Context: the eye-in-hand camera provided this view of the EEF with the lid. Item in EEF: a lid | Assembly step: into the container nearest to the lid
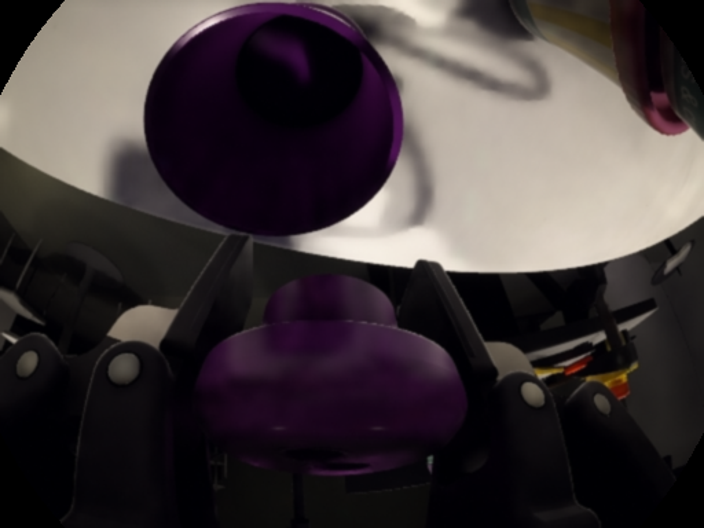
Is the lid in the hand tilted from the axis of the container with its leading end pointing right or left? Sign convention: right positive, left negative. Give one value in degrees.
3
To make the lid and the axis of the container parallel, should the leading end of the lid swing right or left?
left
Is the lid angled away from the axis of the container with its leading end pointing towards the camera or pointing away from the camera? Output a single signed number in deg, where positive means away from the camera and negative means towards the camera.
15
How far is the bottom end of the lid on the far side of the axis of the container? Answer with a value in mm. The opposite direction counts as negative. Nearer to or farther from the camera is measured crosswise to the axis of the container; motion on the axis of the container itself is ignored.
33.9
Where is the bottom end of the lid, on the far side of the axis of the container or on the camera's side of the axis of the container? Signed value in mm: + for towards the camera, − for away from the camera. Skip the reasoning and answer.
-33.9
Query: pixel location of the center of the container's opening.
(263, 143)
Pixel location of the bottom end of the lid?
(329, 324)
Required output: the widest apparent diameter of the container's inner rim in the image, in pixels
243
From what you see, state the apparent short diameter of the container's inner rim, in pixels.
214
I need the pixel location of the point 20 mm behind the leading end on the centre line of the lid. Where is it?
(329, 409)
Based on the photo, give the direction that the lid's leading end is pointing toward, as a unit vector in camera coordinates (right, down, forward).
[-0.05, -0.61, 0.79]
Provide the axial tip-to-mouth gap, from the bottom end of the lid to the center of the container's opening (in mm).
13.0
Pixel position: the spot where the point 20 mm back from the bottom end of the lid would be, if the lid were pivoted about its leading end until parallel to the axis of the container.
(332, 415)
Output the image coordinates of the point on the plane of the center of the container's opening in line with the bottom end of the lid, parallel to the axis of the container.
(328, 275)
